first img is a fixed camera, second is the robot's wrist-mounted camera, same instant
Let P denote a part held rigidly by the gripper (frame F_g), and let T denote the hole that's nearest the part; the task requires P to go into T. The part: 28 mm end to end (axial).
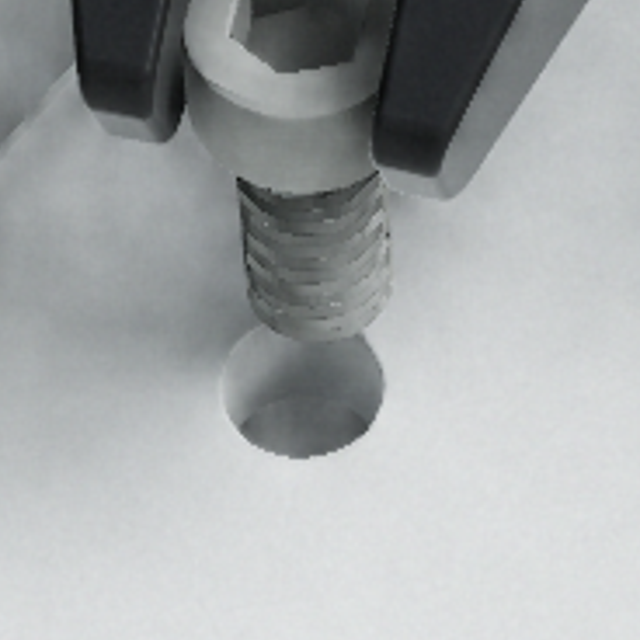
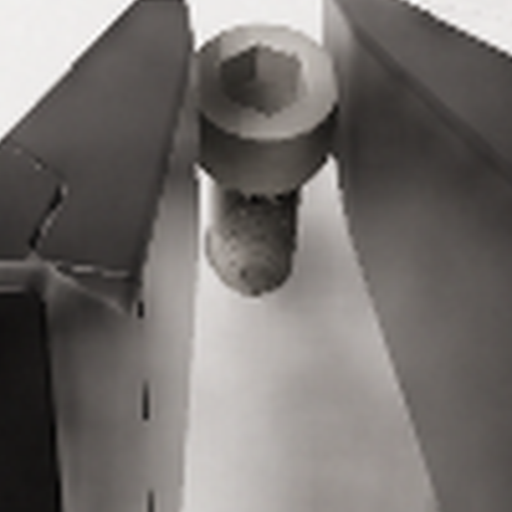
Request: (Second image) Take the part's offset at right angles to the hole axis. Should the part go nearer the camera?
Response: No
